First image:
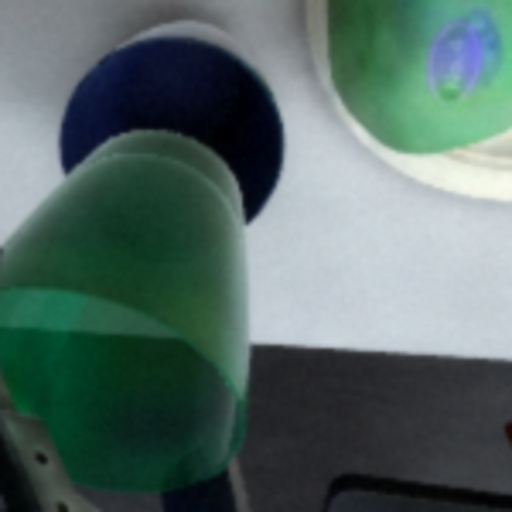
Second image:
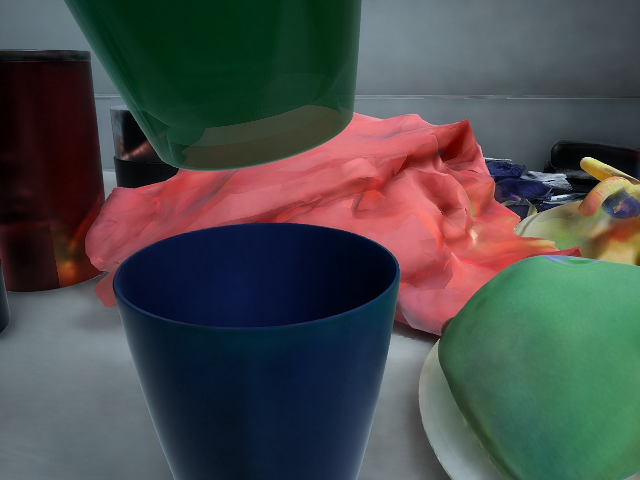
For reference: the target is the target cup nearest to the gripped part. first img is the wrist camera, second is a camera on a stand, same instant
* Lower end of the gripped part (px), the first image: (160, 199)
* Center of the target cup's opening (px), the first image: (169, 153)
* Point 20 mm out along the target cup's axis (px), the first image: (163, 176)
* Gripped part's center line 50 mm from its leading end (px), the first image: (119, 314)
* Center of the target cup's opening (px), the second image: (261, 265)
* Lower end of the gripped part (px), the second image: (257, 133)
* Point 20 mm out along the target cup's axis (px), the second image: (257, 196)
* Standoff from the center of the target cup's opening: 37 mm
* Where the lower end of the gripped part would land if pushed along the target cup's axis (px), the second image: (263, 265)
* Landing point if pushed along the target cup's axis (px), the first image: (171, 154)
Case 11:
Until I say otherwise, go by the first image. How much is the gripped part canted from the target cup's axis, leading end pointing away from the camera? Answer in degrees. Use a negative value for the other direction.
-14.2
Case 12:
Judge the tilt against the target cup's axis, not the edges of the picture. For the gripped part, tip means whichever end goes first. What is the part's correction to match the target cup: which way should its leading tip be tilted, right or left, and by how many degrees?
Left, 3.1 degrees
